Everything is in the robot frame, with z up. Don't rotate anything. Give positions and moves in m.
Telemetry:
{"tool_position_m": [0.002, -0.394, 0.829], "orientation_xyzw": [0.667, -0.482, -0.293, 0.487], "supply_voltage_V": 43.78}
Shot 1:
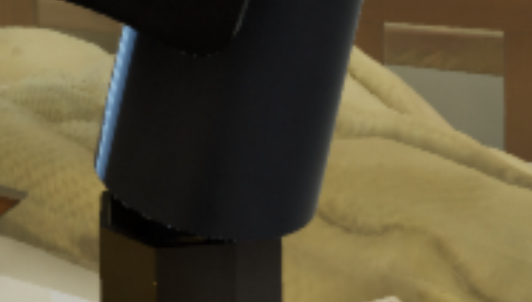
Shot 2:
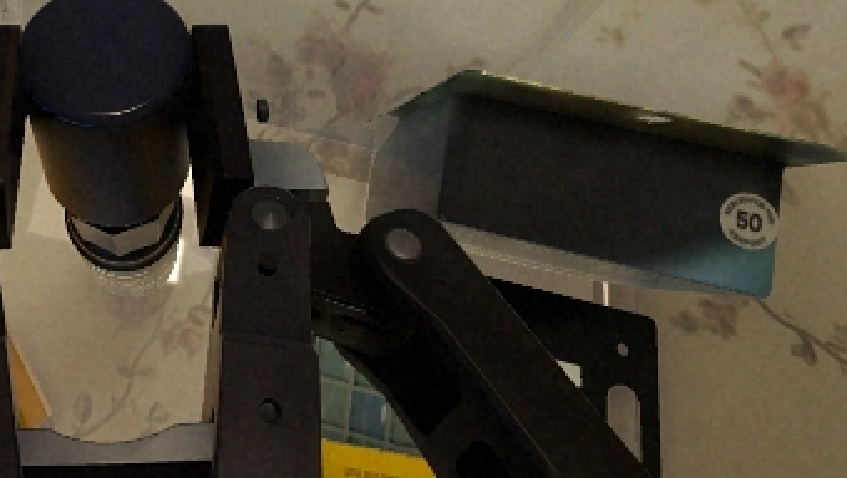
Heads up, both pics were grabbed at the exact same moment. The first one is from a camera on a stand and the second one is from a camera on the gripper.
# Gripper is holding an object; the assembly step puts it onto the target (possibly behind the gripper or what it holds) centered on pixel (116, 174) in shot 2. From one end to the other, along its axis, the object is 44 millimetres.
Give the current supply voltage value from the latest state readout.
43.78 V
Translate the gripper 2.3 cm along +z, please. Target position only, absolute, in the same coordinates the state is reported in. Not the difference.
[0.002, -0.394, 0.852]
